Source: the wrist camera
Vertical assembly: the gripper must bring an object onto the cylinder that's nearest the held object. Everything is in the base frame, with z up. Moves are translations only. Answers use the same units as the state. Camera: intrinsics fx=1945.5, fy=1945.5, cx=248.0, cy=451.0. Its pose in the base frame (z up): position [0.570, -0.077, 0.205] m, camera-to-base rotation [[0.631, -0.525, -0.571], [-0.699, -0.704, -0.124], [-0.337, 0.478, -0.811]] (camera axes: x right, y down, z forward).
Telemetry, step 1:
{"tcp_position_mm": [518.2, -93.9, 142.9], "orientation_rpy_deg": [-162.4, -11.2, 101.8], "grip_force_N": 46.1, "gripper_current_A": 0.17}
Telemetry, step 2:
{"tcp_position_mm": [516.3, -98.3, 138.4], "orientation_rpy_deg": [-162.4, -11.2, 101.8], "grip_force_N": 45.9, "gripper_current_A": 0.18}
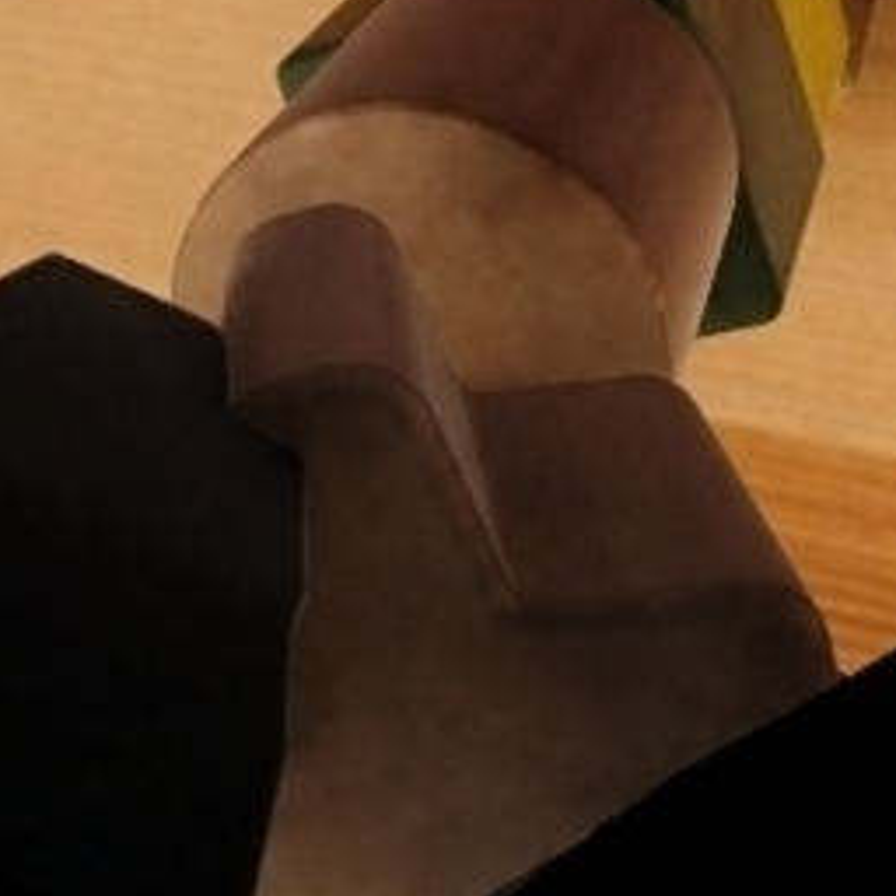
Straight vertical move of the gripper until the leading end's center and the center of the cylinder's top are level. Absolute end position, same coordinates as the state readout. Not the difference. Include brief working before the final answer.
Now at [516.3, -98.3, 138.4]
Move by [0.0, 0.0, -13.5]
x: 516.3 + 0.0 = 516.3
y: -98.3 + 0.0 = -98.3
z: 138.4 - 13.5 = 124.9
Answer: [516.3, -98.3, 124.9]

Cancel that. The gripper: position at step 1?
[518.2, -93.9, 142.9]

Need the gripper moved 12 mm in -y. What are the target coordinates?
[516.3, -110.3, 138.4]
